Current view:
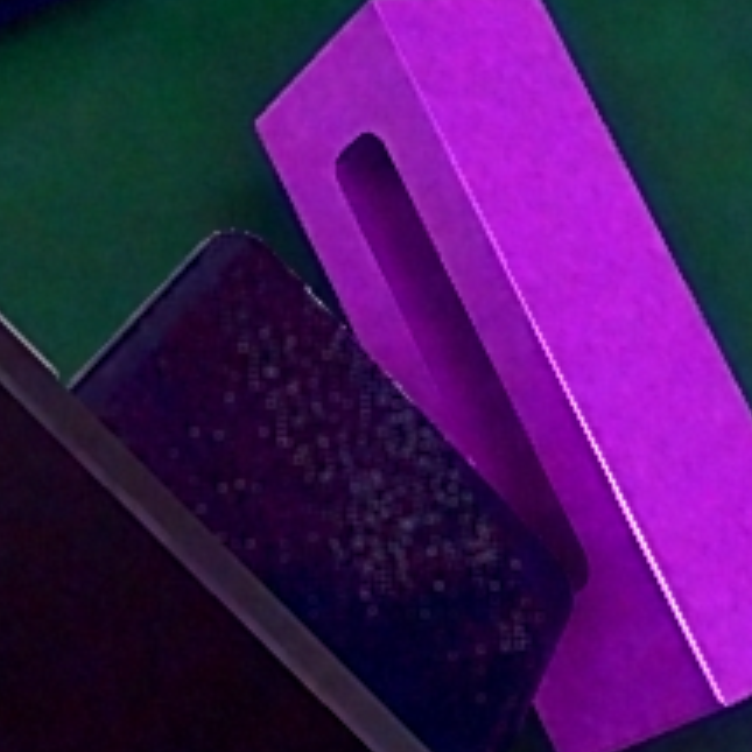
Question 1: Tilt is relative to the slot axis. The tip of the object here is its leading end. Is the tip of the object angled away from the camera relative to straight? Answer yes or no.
yes
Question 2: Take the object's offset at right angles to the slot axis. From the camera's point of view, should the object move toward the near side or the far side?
Toward the far side.
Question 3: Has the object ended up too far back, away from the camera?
No
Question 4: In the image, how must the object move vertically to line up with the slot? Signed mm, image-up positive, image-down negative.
+4.9 mm
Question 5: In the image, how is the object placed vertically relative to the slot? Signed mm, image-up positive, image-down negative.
-4.9 mm
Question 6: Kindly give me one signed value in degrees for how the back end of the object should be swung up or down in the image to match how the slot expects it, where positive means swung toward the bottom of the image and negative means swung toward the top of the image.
-23°
